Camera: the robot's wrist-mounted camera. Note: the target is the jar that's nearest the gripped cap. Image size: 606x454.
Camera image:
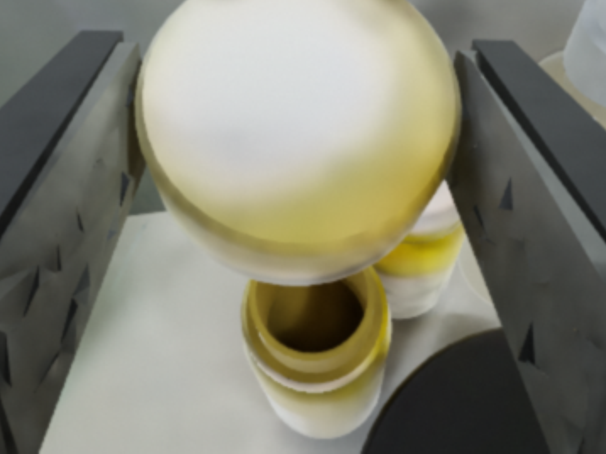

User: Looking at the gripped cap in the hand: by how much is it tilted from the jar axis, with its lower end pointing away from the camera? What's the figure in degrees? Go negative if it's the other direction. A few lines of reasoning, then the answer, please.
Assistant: If it were straight, the gripped cap would be seen about 30° from end-on
It's seen about 21° from end-on
Its top leans 30 - 21 = 9° closer to the camera, so its lower end points farther from the camera
So: 9
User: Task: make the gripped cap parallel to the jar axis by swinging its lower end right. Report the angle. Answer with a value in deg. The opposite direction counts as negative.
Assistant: 4
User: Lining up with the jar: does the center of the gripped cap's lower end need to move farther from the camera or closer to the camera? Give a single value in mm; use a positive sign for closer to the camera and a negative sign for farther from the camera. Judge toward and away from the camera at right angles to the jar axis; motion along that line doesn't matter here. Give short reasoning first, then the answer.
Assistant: Lower end at [295, 140], jar at [311, 292]
Gap along the axis ≈ 71.9 mm
Pushed straight on, it lands at [318, 319]
Its miss has a component of 28.1 px closer to the camera
Scale that way ≈ 5.05 px/mm
Offset = 28.1 / 5.05 = 5.6 mm
So: -5.6
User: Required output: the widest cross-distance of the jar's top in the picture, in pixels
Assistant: 130
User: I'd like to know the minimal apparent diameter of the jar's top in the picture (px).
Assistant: 125
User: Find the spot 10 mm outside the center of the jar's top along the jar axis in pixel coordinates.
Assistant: [309, 276]
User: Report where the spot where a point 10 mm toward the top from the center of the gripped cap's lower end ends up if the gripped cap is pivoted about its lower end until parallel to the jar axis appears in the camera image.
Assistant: [288, 90]
